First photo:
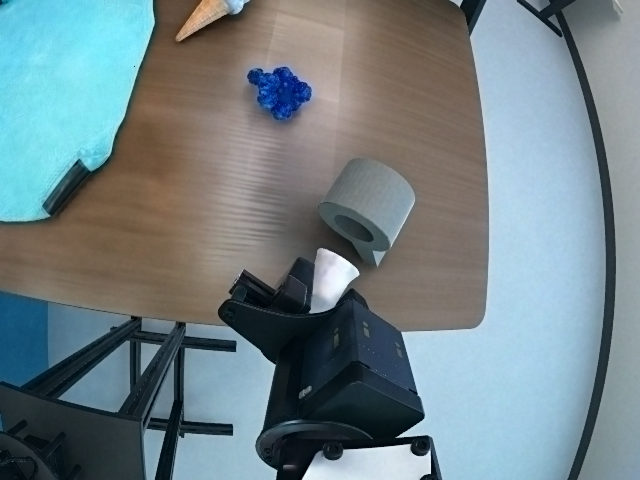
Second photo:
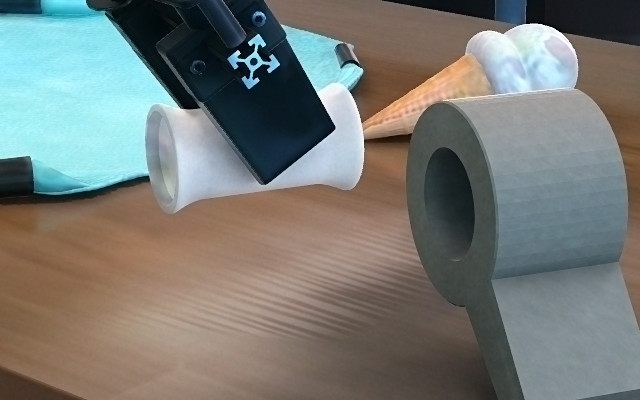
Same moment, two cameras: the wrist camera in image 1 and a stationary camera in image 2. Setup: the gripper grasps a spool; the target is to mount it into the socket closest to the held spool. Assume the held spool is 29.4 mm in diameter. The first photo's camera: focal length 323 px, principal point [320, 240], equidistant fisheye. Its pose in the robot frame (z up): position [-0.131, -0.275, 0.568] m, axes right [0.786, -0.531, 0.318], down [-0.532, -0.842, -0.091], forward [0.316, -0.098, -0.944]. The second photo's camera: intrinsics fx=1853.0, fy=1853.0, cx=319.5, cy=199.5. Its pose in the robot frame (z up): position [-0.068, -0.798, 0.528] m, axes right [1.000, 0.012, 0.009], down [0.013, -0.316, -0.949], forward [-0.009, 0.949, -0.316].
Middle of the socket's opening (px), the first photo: [353, 228]
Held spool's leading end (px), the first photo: [338, 261]
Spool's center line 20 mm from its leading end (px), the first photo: [321, 289]
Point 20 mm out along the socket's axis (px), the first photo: [339, 252]
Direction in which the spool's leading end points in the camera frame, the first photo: [0.53, -0.82, 0.24]
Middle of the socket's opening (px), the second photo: [448, 204]
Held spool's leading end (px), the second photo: [343, 136]
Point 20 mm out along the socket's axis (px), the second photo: [383, 212]
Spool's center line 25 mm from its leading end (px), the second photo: [257, 146]
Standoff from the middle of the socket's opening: 3.09 cm
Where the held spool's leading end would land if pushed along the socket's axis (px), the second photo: [445, 125]
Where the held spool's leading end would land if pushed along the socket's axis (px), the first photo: [363, 221]
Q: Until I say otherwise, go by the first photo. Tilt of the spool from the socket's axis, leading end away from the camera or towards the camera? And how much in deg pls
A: 1° towards
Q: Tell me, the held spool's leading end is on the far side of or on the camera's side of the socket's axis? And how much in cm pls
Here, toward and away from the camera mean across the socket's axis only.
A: 2.22 cm to the camera's side
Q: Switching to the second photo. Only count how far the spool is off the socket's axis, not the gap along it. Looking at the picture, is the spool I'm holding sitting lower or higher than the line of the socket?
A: higher
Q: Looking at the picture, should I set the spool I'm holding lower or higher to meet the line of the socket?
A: lower
